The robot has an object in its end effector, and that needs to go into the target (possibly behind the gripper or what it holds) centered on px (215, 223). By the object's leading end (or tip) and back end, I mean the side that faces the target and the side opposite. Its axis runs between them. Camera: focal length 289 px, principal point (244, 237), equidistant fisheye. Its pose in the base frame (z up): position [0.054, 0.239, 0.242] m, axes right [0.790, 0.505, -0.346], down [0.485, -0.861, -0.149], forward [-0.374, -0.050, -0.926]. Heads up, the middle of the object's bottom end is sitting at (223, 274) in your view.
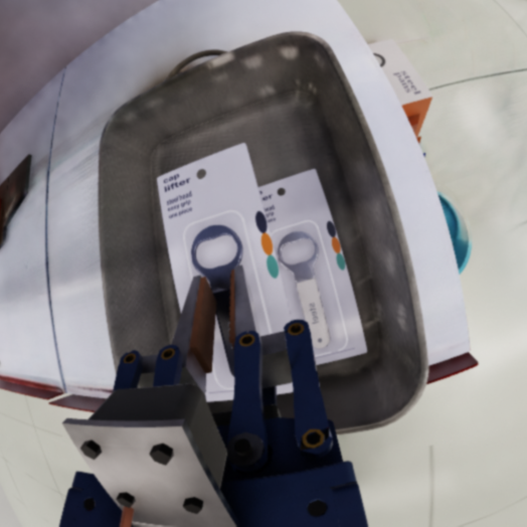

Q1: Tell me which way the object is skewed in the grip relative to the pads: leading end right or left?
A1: right

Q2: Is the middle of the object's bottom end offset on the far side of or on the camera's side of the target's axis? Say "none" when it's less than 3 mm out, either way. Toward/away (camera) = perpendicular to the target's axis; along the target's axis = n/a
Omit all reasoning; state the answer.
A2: camera's side

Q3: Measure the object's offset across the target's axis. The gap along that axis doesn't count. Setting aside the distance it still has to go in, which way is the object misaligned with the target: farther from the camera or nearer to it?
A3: Nearer

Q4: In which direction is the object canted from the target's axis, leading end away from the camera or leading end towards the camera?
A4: away

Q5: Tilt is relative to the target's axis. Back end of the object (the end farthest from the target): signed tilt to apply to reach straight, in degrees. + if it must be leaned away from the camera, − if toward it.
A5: 3°

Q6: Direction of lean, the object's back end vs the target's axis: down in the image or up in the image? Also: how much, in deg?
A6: 0°

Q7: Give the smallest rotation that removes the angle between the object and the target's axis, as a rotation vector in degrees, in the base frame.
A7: [1, -3, 0]

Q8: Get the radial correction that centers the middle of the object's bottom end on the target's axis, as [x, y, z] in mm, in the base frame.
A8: [-29.3, 23.7, 0.0]

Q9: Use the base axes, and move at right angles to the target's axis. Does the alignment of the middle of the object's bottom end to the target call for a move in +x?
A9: no

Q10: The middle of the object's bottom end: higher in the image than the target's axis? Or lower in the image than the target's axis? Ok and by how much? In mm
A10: lower, 31.1 mm

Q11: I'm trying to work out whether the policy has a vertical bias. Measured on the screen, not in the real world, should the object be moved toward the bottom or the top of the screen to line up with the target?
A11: Top

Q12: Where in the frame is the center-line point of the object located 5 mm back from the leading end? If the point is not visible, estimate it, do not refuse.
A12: (220, 274)

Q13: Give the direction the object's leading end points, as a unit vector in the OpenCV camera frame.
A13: [0.29, 0.13, 0.95]

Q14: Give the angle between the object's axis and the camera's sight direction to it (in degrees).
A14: 21°

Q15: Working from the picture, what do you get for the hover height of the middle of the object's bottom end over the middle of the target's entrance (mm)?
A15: 13.0 mm

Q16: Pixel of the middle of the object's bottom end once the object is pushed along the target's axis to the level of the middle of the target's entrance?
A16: (231, 275)
